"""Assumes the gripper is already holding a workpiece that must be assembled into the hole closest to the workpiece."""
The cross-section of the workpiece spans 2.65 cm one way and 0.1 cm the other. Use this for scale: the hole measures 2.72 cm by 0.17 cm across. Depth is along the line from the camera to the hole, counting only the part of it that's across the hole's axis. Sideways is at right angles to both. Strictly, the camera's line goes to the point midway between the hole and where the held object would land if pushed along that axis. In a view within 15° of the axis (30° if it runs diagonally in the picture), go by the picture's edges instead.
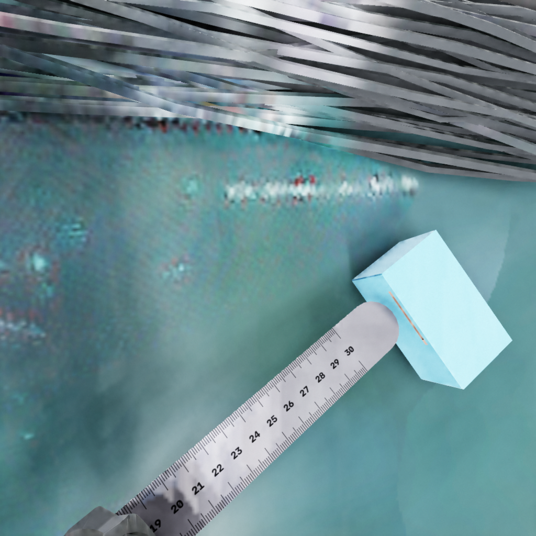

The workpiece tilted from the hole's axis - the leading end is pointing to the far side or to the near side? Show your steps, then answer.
If it were straight, the workpiece would be seen about 65° from end-on
It's seen about 60° from end-on
Its rear end leans 65 - 60 = 5° to the near side, so its leading end points to the far side
Answer: Far side
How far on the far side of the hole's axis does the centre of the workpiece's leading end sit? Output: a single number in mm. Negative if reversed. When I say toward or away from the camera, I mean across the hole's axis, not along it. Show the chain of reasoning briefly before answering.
Leading end at (391, 311), hole at (407, 318)
Gap along the axis ≈ 3.1 mm
Pushed straight in, it lands at (395, 308)
Its miss has a component of 1.7 px to the far side
Scale that way ≈ 0.86 px/mm
Offset = 1.7 / 0.86 = 2.0 mm
Answer: 2.0
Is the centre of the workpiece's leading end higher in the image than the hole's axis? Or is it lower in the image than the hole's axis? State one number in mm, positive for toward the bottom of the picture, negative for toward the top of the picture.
-7.8
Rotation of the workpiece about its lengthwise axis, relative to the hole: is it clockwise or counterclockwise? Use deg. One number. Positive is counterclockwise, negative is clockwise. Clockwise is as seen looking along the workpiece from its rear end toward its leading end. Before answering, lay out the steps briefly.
Across its leading end, its midline runs from (384, 302) to (399, 320)
Matched to the hole, that would run from (385, 302) to (397, 320)
So it's rolled about 11° counterclockwise
Answer: 11
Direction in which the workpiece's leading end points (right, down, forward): [0.76, -0.55, 0.35]
